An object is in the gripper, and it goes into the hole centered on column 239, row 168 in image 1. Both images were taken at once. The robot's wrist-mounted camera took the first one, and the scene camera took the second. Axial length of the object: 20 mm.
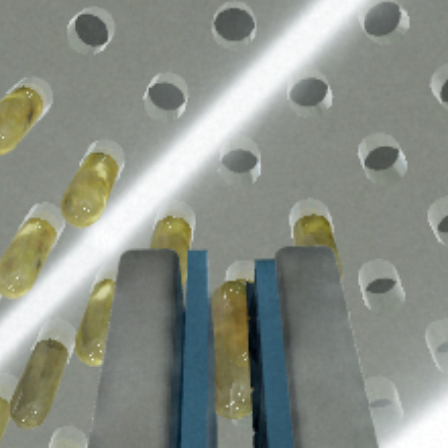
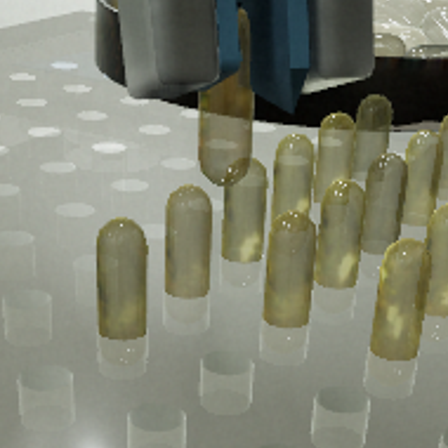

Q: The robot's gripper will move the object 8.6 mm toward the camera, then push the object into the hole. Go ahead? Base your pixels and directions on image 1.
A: No. Swing the object's back end 3° toward the camera, pivoting on its leading end. Then make that move, and slide it straight in.
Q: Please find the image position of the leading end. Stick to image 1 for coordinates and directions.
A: x=233, y=290
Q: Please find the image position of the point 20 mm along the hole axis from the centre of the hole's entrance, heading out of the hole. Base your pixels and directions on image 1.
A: x=238, y=234
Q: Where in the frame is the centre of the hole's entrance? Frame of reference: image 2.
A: x=227, y=362
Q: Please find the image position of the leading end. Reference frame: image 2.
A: x=224, y=186
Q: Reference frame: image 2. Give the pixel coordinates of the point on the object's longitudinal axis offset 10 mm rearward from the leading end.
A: x=226, y=97
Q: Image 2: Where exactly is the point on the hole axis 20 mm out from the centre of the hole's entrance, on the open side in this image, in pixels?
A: x=236, y=201
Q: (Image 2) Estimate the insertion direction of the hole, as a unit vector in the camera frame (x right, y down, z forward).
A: [-0.05, 0.83, 0.56]
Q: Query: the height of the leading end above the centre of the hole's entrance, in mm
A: 18.8 mm
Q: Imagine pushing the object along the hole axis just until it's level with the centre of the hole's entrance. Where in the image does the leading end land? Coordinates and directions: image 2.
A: x=217, y=331
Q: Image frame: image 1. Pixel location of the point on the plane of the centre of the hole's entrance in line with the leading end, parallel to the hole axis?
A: x=235, y=220
